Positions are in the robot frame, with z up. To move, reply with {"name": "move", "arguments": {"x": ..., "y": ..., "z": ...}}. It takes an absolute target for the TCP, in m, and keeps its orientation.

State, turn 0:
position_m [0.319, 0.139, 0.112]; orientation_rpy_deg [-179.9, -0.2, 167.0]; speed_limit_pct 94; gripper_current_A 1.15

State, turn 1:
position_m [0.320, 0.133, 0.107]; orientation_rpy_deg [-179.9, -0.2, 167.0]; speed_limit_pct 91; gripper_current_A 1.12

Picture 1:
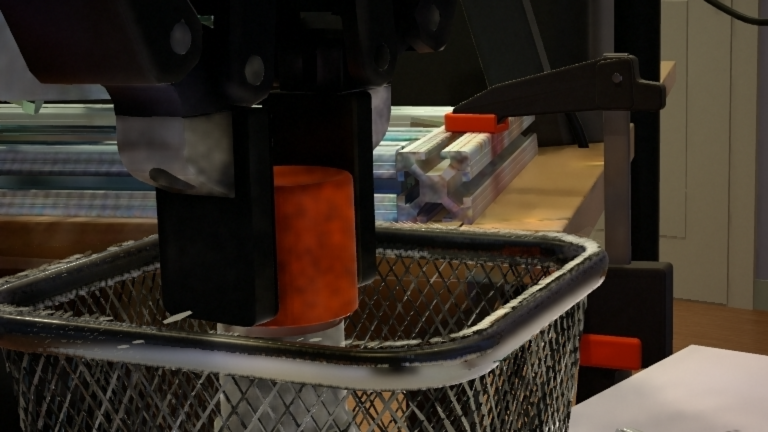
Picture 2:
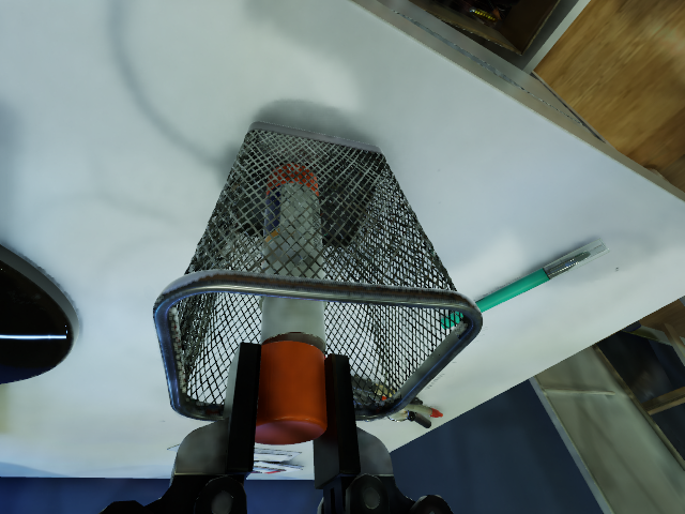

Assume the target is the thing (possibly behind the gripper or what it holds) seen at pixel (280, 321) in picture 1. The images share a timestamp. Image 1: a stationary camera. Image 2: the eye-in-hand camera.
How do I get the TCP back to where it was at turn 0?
{"name": "move", "arguments": {"x": 0.319, "y": 0.139, "z": 0.112}}
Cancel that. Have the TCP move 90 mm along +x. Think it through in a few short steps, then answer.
Now at [0.320, 0.133, 0.107]
Move by [0.090, 0.000, 0.000]
x: 0.320 + 0.090 = 0.410
y: 0.133 + 0.000 = 0.133
z: 0.107 + 0.000 = 0.107
Final answer: {"name": "move", "arguments": {"x": 0.410, "y": 0.133, "z": 0.107}}
